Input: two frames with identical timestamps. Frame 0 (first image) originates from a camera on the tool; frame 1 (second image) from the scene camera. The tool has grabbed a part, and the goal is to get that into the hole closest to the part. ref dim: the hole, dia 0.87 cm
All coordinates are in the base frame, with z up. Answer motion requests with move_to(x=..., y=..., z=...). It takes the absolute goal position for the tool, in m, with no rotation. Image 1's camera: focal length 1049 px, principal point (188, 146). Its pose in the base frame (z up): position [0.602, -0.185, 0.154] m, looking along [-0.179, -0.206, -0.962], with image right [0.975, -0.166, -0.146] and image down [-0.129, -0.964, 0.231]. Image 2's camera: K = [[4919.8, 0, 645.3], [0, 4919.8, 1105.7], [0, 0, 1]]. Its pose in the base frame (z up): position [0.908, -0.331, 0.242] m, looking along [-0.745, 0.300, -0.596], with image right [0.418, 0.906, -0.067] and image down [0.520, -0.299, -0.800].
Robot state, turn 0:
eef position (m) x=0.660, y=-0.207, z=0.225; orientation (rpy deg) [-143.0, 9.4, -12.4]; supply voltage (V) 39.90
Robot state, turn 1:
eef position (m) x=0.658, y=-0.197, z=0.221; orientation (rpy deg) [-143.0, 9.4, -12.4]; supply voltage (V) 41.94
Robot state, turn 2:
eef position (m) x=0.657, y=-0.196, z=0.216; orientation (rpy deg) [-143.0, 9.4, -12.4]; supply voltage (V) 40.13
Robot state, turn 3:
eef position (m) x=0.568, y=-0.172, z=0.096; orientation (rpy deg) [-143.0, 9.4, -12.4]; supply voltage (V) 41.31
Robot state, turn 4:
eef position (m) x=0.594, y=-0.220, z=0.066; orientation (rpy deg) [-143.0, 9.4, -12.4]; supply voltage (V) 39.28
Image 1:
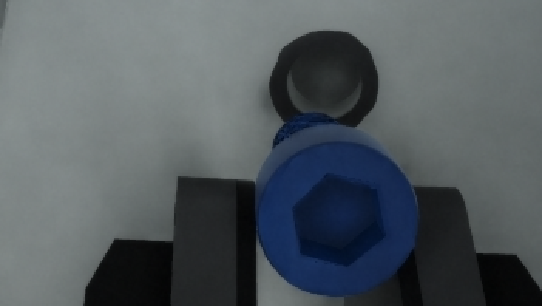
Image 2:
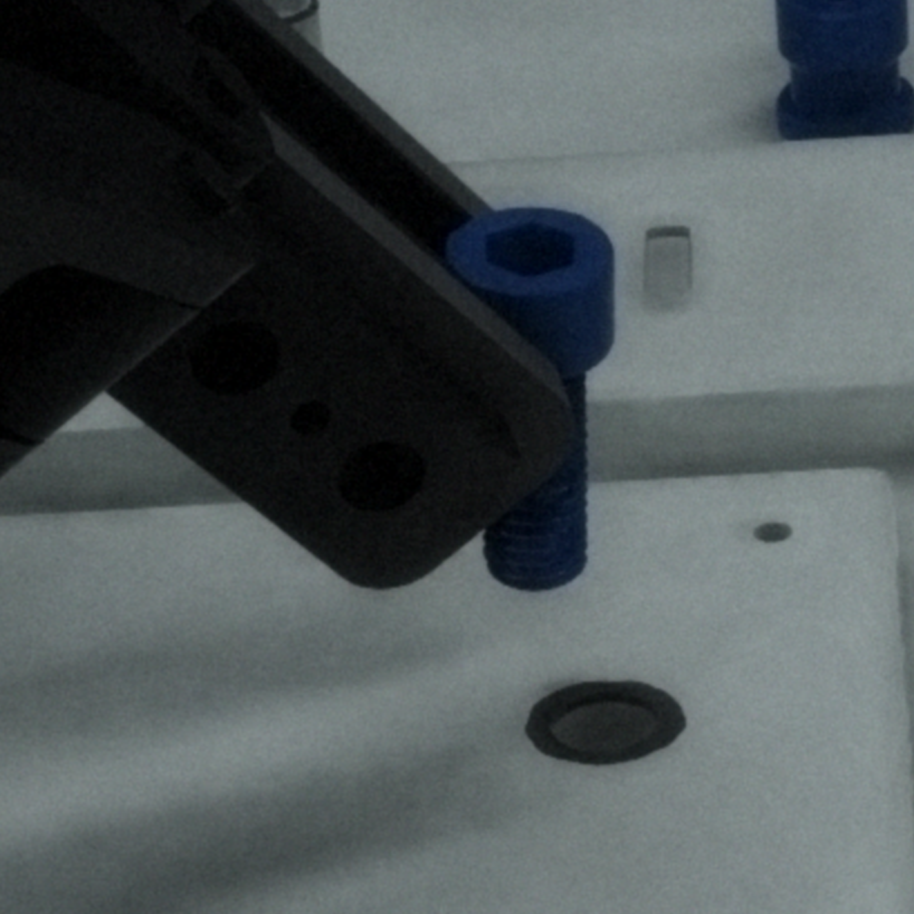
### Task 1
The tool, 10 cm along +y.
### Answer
move_to(x=0.594, y=-0.120, z=0.066)
